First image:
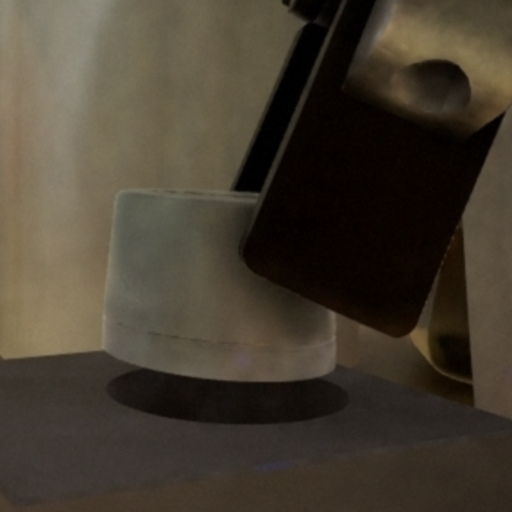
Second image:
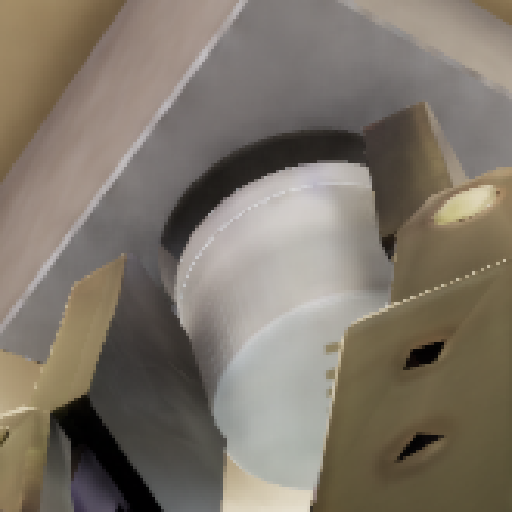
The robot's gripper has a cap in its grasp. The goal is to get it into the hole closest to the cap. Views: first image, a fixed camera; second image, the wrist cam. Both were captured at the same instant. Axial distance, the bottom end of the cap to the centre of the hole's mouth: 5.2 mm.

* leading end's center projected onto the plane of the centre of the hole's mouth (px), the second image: (297, 247)
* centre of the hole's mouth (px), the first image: (225, 390)
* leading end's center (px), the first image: (216, 352)
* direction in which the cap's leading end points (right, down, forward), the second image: [-0.15, -0.61, 0.78]
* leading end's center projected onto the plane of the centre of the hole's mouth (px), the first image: (216, 390)
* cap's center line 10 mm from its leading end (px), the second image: (326, 328)

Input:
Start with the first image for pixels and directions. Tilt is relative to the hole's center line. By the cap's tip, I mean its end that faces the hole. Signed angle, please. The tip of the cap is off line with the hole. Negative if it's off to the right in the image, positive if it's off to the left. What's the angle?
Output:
3.4°
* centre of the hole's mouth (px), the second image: (293, 241)
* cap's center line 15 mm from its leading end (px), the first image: (220, 243)
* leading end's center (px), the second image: (307, 274)

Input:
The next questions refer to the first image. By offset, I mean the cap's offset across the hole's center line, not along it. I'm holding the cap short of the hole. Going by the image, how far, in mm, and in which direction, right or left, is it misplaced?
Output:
1 mm, left

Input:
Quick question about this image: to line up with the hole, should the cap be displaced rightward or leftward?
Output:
It should be displaced rightward.

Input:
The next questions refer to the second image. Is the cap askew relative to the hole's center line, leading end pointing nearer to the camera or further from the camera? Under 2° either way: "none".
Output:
further

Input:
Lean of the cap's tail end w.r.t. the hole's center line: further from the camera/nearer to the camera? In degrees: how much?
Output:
nearer, 3.4°

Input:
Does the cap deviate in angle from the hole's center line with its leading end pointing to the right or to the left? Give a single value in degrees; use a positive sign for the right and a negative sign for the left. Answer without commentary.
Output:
0.3
